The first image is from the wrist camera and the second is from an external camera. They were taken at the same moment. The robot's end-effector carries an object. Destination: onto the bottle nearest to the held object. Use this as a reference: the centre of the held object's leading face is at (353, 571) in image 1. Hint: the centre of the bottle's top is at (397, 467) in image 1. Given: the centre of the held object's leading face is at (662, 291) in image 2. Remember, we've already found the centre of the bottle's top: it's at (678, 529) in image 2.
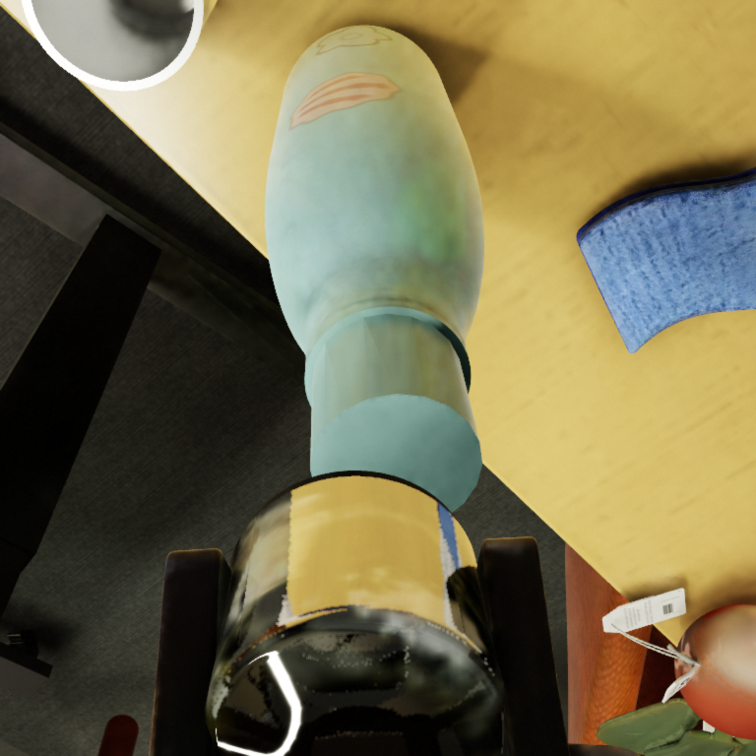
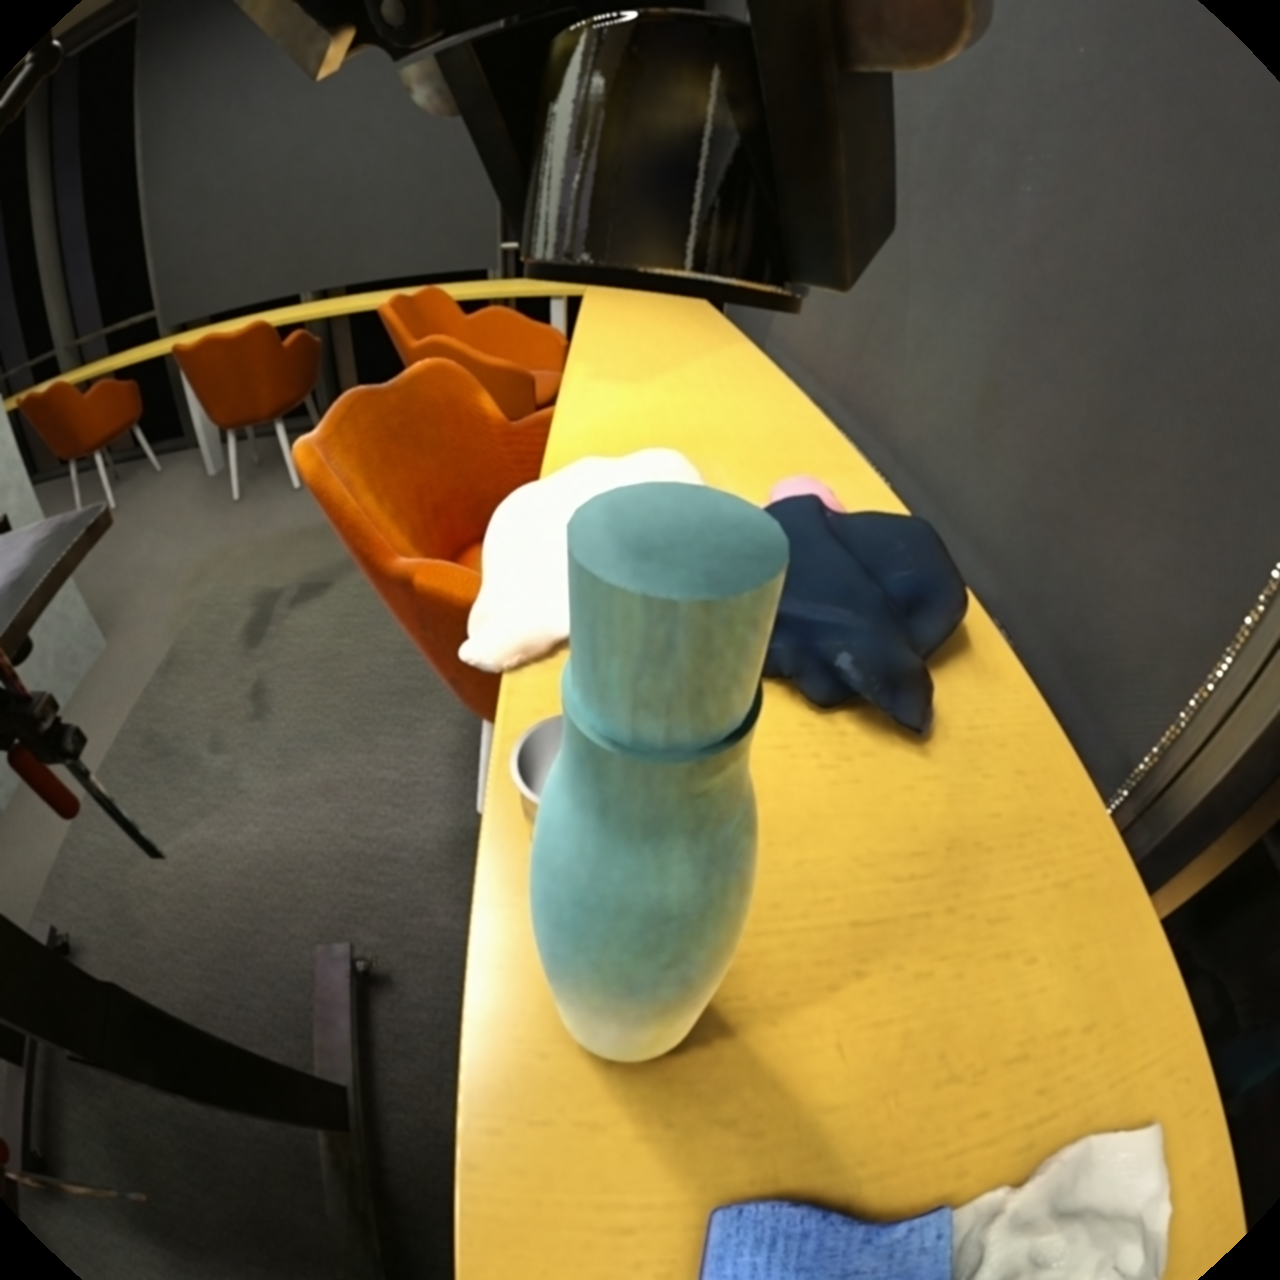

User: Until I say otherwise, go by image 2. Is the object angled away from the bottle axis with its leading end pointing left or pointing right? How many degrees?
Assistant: left, 4.4°
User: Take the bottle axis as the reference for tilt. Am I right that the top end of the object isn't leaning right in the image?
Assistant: No
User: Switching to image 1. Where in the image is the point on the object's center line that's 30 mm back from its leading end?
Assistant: (360, 721)
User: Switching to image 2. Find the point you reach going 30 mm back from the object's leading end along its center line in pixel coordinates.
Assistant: (694, 83)
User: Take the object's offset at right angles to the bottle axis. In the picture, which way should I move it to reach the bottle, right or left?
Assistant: right
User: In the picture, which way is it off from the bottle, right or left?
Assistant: left
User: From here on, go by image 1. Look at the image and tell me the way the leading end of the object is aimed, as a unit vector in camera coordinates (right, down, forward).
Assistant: [-0.06, -0.42, 0.90]
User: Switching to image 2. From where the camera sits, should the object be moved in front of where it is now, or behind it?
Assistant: in front
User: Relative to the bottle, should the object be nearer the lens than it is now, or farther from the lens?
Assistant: Nearer
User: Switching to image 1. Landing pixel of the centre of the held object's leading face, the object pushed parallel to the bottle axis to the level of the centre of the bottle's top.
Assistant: (350, 449)
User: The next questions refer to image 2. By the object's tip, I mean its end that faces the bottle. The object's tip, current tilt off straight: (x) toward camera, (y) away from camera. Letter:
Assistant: x
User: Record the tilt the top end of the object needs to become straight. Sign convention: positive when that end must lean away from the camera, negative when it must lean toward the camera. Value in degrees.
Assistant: -4.3°
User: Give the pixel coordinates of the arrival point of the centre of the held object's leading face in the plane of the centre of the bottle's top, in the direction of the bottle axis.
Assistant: (650, 499)
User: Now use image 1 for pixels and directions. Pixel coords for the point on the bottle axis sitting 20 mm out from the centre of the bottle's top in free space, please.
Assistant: (403, 539)
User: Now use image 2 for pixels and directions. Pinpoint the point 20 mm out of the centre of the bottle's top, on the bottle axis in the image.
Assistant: (691, 394)
